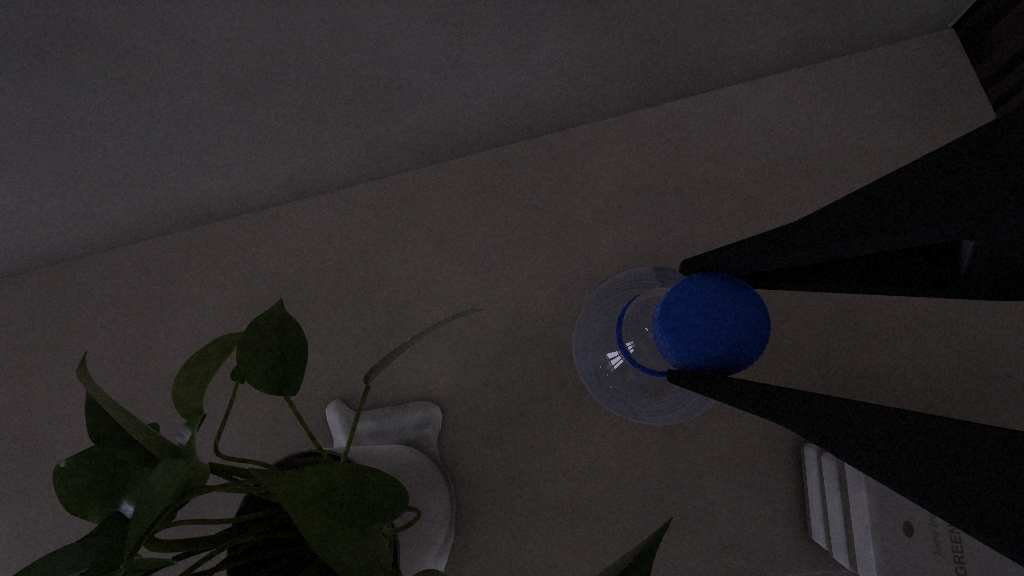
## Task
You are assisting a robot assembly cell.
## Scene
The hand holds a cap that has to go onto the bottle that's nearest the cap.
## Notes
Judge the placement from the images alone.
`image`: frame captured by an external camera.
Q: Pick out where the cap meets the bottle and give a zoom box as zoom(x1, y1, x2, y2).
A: zoom(590, 150, 890, 450)
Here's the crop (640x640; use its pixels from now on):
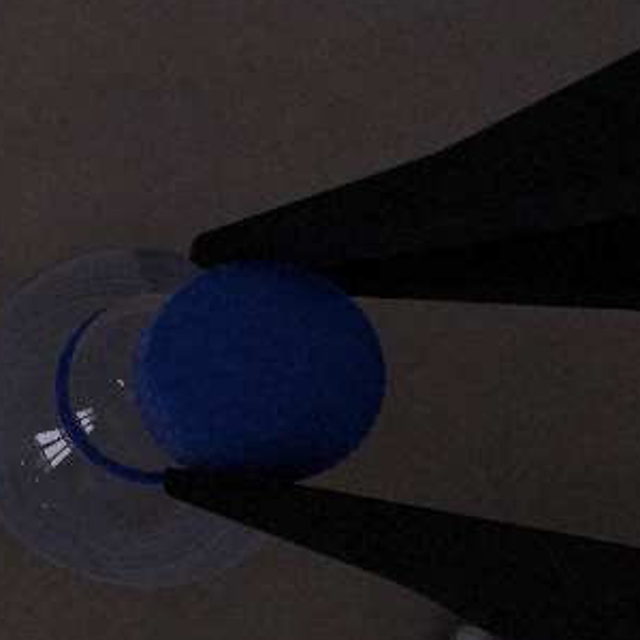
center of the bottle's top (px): [159, 379]
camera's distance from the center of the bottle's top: 14.7 cm
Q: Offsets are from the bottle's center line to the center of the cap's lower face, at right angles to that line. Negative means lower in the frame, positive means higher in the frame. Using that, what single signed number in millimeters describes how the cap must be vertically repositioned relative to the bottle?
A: +0.9 mm
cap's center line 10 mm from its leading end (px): [259, 370]
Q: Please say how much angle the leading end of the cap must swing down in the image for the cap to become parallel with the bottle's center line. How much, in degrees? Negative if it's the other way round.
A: 0
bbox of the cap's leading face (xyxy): [132, 276, 360, 489]
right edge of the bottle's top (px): [254, 377]
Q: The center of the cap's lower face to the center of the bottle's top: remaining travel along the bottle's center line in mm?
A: Can't tell exactly when looking along the axis: about 0 to 12 mm. A side view would settle it.
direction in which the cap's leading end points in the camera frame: [0.21, 0.22, 0.95]
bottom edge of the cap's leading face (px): [253, 489]
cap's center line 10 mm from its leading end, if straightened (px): [258, 370]
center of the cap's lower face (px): [243, 380]
